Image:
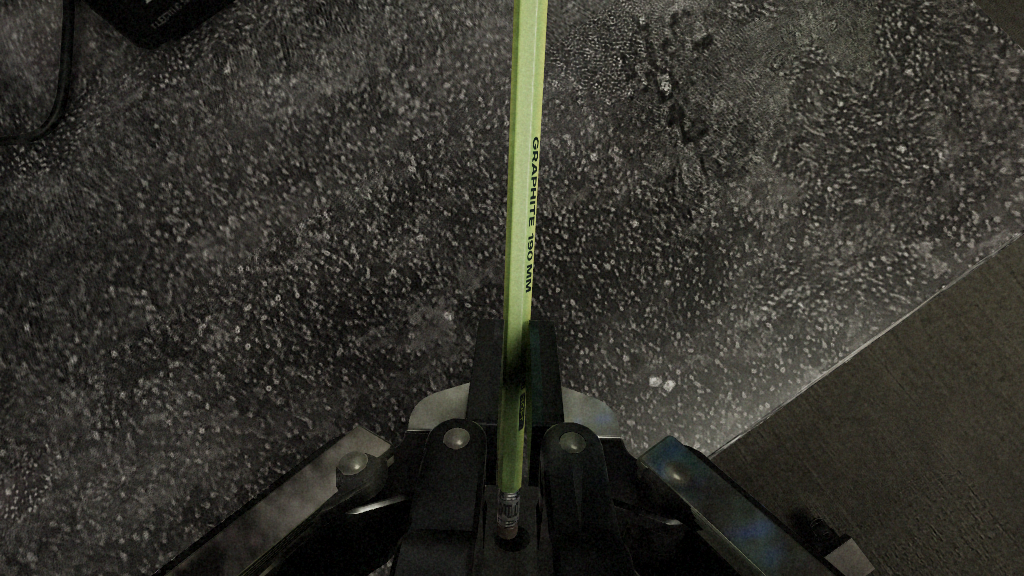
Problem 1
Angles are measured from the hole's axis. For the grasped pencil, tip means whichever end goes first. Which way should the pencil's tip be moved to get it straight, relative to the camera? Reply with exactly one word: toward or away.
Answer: toward
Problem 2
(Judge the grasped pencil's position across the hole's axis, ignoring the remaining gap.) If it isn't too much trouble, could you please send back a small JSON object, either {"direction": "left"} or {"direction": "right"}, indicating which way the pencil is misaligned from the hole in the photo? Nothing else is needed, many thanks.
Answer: {"direction": "left"}
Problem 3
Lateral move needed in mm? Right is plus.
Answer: 1.7 mm
